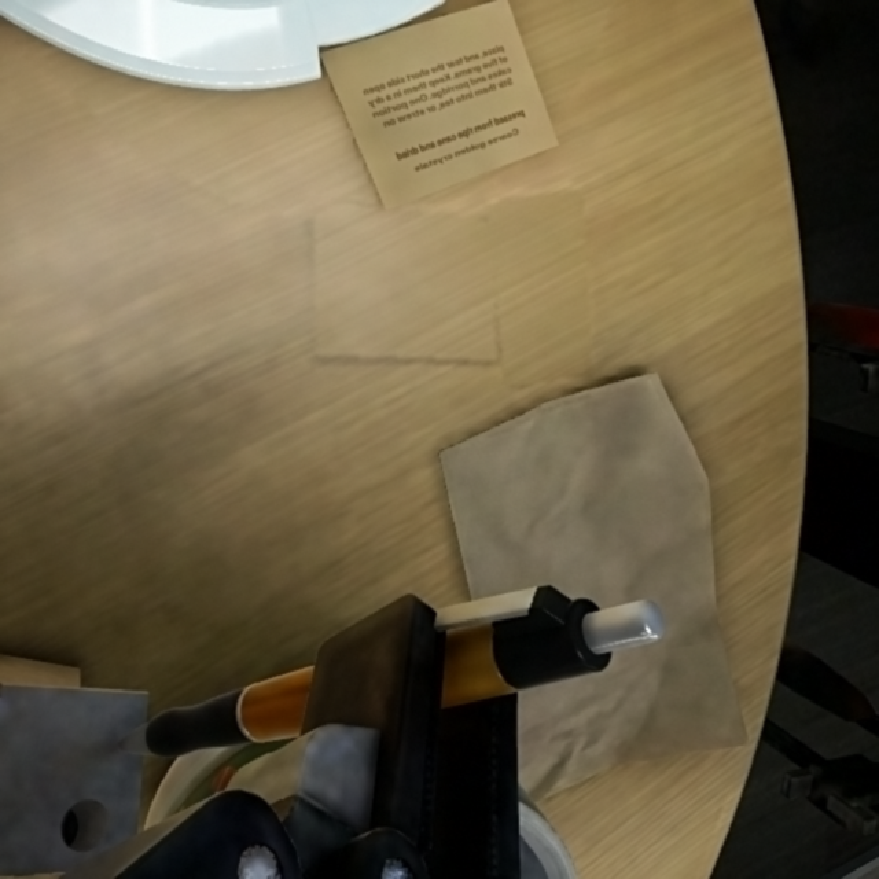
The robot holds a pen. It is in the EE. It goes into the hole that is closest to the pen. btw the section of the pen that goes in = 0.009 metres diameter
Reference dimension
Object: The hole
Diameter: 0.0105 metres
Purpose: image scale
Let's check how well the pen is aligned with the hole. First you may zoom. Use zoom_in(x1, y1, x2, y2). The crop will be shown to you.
zoom_in(0, 549, 330, 879)
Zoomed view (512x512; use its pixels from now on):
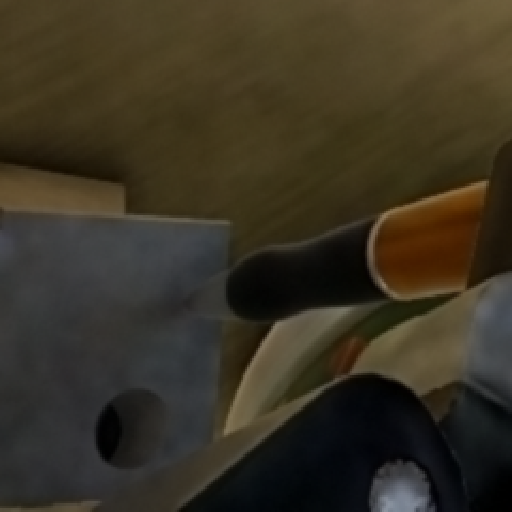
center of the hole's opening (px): (133, 428)
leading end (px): (190, 303)
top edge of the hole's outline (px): (130, 389)
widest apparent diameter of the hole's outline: 85 px
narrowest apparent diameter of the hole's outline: 71 px
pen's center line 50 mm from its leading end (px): (393, 255)
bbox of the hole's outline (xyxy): [95, 388, 170, 469]
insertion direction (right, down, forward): [-0.67, 0.36, 0.65]
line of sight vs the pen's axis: 29°
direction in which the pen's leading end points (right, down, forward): [-0.74, 0.34, 0.59]
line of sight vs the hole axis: 22°
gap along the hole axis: 1.0 mm
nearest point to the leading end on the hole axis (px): (136, 428)
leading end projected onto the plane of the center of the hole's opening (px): (187, 304)
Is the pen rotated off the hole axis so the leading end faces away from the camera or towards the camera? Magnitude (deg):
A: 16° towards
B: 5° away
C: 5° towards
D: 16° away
C
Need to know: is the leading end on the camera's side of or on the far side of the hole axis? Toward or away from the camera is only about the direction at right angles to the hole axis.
far side
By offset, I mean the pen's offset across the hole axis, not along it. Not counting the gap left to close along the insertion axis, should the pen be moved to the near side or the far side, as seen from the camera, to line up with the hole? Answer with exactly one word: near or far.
near
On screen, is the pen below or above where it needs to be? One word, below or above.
above
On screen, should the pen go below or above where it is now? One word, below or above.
below
